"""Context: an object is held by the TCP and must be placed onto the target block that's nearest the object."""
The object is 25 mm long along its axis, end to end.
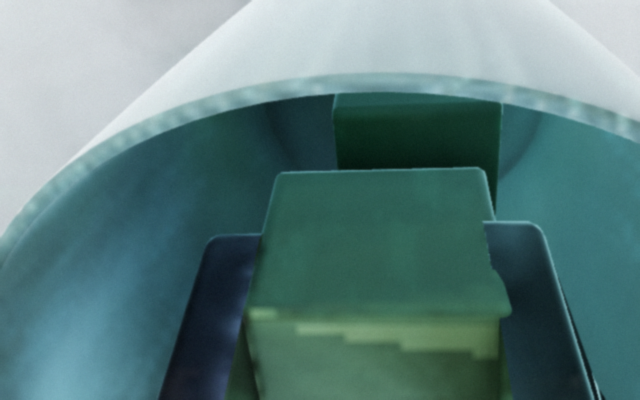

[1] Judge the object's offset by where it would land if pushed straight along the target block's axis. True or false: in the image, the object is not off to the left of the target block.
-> False
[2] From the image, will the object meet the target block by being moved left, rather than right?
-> No
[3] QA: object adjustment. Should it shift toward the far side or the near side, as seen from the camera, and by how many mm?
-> Far side, 2.8 mm
